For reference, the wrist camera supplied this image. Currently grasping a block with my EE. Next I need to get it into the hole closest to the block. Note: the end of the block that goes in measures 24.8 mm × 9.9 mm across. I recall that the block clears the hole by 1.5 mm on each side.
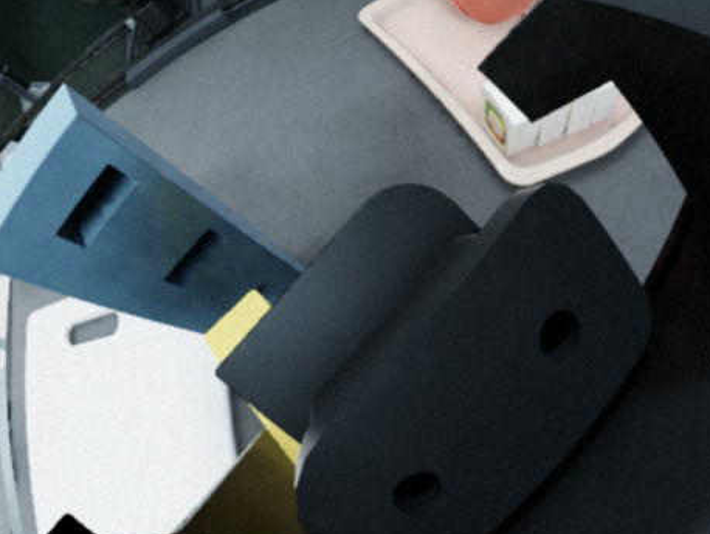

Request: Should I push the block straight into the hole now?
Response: Not yet. Tilt the block's rear end 6° farther from the camera, pivoting on its leading end. Turn it 10° counterclockwise, as seen from its rear end. Then guide it straight in.

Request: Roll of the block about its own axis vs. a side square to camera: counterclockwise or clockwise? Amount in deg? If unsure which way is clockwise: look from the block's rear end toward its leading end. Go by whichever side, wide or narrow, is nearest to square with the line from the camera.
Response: 9° counterclockwise

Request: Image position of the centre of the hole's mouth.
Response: (195, 259)

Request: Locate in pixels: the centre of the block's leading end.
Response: (234, 317)

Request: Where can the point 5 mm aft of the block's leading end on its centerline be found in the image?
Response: (241, 326)

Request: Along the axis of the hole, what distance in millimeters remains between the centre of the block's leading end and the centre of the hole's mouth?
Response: 31.8 mm

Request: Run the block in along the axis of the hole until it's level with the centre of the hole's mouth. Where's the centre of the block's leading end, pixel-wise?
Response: (194, 259)

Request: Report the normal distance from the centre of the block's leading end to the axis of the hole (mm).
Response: 0.5
